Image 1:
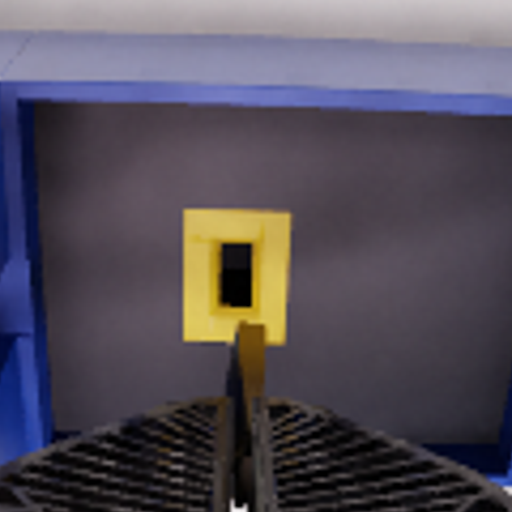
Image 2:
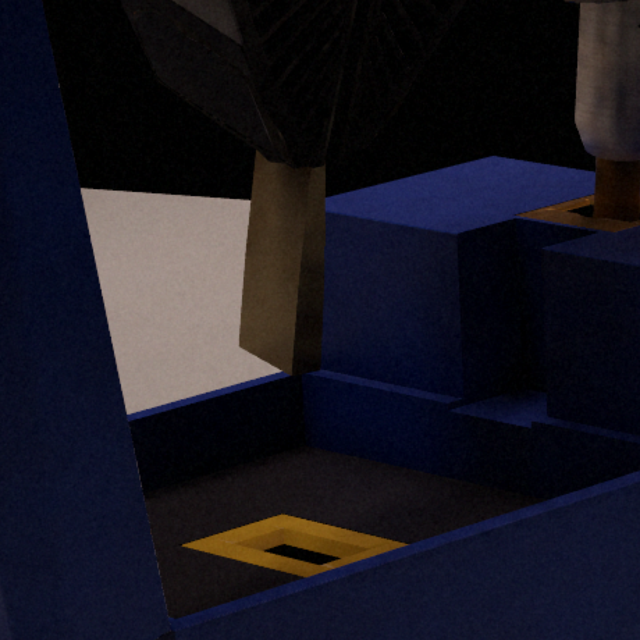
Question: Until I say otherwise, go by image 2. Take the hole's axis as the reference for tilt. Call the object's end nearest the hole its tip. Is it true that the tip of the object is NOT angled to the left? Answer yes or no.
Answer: no

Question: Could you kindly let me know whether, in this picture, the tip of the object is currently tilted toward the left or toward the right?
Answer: The tip is tilted toward the left.

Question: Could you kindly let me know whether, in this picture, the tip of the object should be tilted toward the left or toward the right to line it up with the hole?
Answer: The tip should be tilted toward the right.

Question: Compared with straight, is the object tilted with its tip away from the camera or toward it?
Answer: It's tilted with its tip away from the camera.

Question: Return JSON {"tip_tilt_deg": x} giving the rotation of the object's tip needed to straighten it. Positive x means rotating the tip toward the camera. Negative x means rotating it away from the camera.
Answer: {"tip_tilt_deg": 7}

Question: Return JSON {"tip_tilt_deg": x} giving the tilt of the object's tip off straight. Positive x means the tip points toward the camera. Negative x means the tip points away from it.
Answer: {"tip_tilt_deg": -7}

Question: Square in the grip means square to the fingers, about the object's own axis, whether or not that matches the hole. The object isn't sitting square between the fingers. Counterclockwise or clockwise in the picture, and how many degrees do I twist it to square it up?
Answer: Counterclockwise, 9°

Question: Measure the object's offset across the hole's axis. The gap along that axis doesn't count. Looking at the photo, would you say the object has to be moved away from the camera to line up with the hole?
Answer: Yes

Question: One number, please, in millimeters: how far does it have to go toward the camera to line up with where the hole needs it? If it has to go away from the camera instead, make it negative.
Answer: -1.2 mm

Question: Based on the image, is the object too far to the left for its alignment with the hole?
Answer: Yes

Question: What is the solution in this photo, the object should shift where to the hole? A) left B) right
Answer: B

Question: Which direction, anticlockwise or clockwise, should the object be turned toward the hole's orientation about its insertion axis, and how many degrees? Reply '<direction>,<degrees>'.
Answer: anticlockwise,8

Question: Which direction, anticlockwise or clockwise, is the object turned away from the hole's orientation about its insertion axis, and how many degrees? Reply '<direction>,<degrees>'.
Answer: clockwise,8
